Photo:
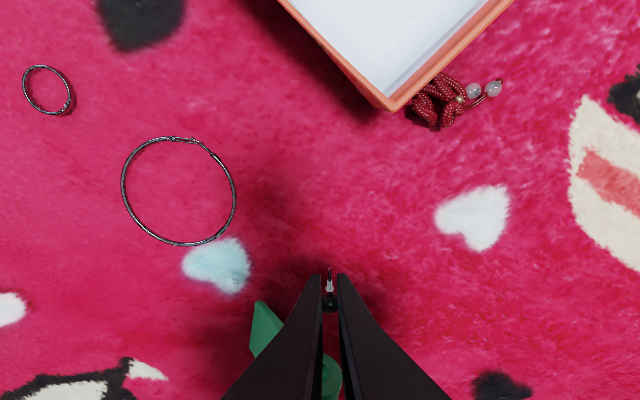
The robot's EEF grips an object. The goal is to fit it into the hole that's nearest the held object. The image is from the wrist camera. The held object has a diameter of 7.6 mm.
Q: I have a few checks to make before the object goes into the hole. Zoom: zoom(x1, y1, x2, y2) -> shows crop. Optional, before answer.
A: zoom(210, 230, 380, 400)
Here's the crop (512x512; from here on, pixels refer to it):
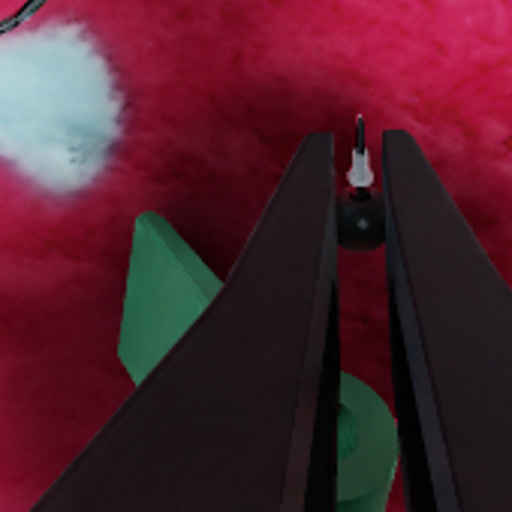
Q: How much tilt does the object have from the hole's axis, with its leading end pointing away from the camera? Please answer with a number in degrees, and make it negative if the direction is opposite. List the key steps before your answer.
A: Leading end at (360, 244)
10 mm back along its center line: (360, 174)
If it were straight, that would be at (376, 172)
The difference has a component of 4.2 px toward the camera
At about 5.01 px/mm, that's 4.2 / 5.01 = 0.8 mm
Its back end leans asin(0.8 / 10) = 5° that way, so its leading end points away from the camera
So: 5
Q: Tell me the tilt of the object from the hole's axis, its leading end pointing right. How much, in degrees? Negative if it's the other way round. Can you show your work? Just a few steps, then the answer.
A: Leading end at (360, 244)
10 mm back along its center line: (360, 174)
If it were straight, that would be at (376, 172)
The difference has a component of 15.6 px left
At about 8.83 px/mm, that's 15.6 / 8.83 = 1.8 mm
Its back end leans asin(1.8 / 10) = 10° that way, so its leading end points right
So: 10
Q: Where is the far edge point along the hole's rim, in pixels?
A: (329, 397)
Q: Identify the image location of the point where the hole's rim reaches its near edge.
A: (314, 460)
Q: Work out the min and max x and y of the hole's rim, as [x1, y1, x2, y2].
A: [284, 396, 360, 462]
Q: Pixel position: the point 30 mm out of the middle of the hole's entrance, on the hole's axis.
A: (367, 233)
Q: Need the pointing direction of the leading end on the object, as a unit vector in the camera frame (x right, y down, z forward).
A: [0.01, 0.93, 0.36]
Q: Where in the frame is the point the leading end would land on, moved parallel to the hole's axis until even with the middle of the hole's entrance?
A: (319, 425)
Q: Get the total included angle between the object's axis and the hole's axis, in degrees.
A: 11 deg
